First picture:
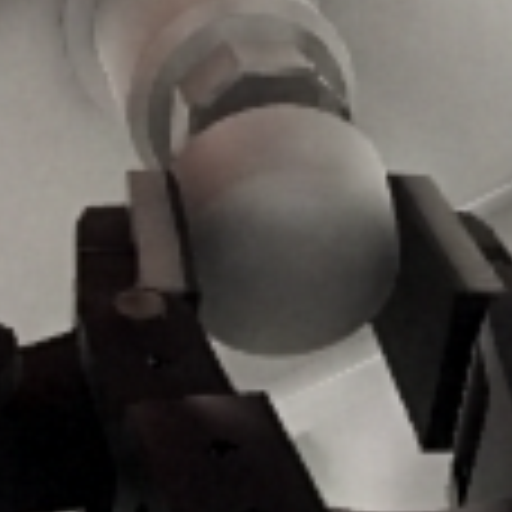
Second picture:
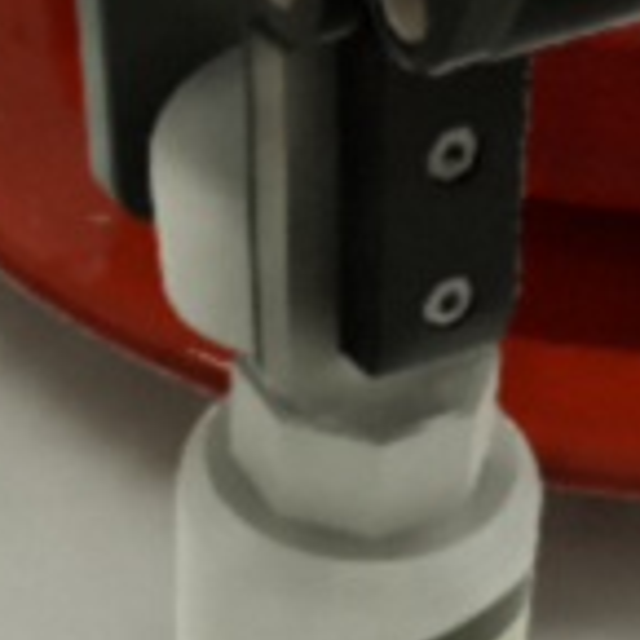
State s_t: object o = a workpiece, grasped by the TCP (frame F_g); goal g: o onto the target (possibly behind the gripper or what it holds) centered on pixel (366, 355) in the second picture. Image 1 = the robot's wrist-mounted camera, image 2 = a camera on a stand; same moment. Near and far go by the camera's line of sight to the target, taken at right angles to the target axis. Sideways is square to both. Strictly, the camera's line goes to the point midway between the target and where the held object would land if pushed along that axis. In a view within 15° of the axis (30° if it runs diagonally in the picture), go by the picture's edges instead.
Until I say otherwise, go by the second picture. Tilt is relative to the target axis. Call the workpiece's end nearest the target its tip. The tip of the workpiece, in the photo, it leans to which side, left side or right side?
right
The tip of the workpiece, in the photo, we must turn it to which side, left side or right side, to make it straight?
left
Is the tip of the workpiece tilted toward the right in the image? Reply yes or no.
yes
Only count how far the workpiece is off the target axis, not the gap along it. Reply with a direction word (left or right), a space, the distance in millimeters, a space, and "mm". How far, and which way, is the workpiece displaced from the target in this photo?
left 4.2 mm
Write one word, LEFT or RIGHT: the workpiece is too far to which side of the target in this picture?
LEFT
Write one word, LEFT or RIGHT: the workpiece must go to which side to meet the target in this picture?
RIGHT
